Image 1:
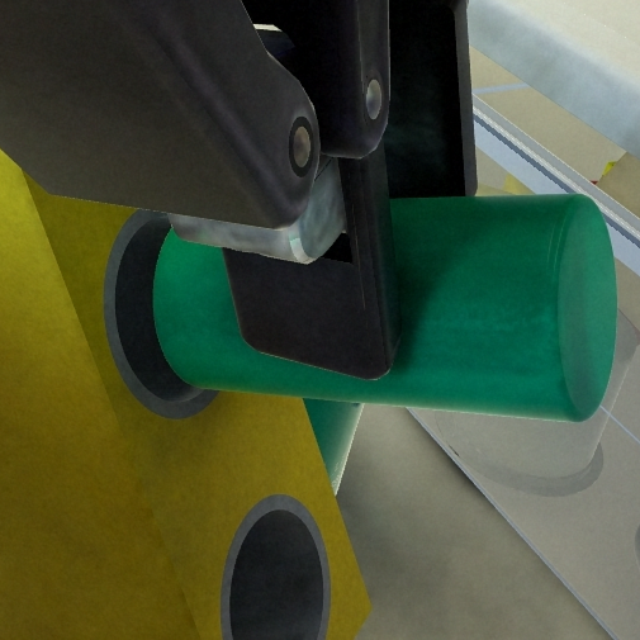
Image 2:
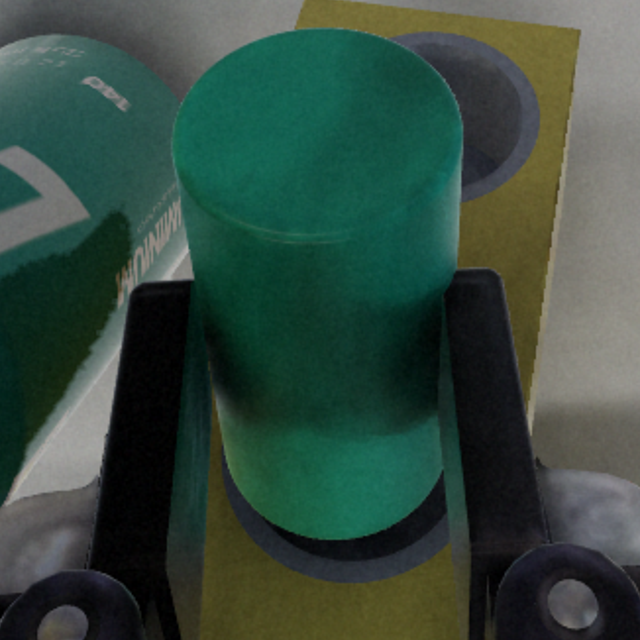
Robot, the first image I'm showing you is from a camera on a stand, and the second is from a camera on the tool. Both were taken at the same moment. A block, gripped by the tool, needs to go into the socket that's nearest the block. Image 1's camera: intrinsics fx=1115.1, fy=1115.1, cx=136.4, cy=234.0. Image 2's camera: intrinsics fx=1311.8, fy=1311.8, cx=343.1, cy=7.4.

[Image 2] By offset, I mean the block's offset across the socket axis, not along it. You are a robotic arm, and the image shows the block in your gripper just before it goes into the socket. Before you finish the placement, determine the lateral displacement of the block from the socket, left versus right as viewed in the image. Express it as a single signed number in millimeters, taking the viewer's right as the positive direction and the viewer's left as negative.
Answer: -1.9 mm

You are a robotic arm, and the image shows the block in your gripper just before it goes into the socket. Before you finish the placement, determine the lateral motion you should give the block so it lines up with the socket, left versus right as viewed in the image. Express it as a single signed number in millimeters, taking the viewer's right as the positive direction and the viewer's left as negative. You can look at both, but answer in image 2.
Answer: +1.9 mm

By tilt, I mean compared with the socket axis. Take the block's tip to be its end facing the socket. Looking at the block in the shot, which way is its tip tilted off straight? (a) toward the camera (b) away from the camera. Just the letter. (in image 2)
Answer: a

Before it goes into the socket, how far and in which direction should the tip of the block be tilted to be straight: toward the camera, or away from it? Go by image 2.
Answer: 5° away from the camera

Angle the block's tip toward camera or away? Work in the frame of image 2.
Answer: away

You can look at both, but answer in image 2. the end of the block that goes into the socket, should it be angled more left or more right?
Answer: right

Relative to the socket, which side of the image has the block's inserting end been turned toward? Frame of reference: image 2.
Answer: Left

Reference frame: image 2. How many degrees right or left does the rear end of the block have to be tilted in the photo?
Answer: 2° left.
